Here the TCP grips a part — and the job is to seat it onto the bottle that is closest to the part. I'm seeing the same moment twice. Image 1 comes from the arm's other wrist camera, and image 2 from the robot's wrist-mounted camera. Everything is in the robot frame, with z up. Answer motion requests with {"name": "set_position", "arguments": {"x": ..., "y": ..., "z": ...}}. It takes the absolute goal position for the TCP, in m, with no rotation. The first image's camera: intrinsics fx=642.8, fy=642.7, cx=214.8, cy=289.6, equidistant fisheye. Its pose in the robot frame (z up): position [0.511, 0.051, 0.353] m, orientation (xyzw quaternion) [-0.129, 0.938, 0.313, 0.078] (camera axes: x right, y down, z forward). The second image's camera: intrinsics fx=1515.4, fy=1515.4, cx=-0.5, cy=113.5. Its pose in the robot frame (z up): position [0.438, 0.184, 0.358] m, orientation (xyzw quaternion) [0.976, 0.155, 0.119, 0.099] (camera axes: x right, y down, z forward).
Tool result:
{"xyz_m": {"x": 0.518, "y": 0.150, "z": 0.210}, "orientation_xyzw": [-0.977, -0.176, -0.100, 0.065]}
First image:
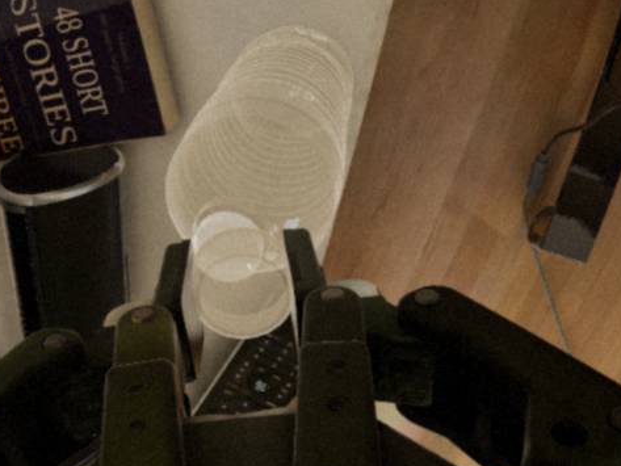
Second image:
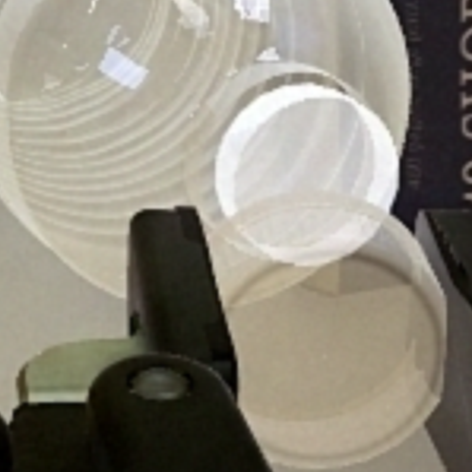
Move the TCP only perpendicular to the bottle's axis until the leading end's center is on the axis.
{"name": "set_position", "arguments": {"x": 0.526, "y": 0.160, "z": 0.210}}
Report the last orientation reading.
[-0.977, -0.176, -0.100, 0.065]
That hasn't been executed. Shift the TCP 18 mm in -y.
{"name": "set_position", "arguments": {"x": 0.518, "y": 0.132, "z": 0.210}}
